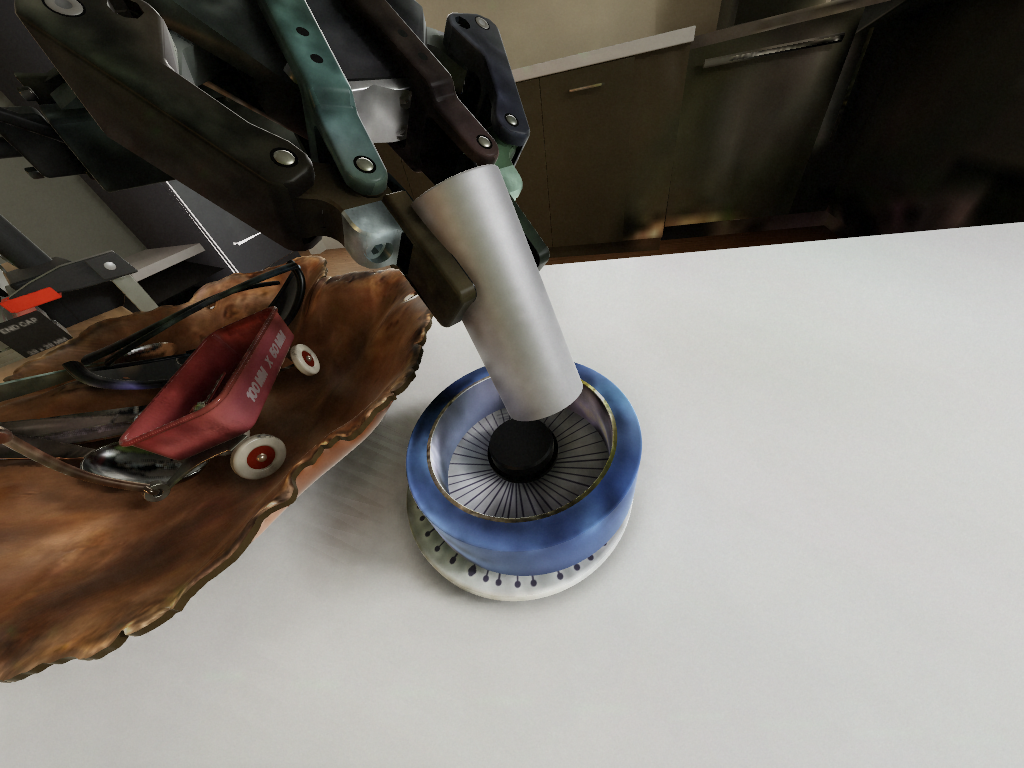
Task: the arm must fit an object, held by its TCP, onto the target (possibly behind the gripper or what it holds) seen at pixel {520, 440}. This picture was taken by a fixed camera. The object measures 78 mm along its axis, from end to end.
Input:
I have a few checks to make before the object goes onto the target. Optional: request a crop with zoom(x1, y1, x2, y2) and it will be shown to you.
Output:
zoom(350, 10, 800, 460)
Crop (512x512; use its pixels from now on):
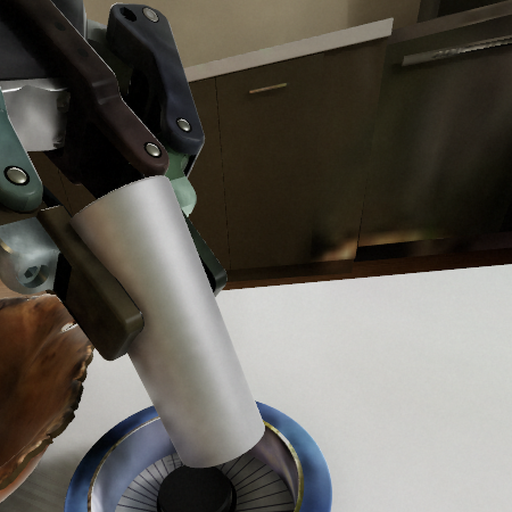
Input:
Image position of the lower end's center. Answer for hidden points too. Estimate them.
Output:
(221, 440)
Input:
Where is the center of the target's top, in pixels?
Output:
(193, 489)
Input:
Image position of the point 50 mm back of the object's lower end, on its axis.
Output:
(160, 303)
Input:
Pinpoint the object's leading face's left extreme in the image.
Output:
(180, 457)
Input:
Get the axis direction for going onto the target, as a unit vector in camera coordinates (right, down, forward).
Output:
[0.17, 0.72, 0.67]
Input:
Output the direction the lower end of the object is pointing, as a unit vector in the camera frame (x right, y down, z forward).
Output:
[0.40, 0.84, 0.35]
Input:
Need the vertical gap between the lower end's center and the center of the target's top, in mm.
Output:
25 mm
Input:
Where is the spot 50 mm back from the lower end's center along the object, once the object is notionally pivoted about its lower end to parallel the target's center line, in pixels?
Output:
(202, 307)
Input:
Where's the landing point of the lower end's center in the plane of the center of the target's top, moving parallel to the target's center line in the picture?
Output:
(227, 484)
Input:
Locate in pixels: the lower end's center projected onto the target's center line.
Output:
(183, 446)
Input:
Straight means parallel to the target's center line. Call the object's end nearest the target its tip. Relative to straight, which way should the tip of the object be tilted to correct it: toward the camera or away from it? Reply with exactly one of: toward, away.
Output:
away
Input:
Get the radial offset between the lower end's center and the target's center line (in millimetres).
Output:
14 mm
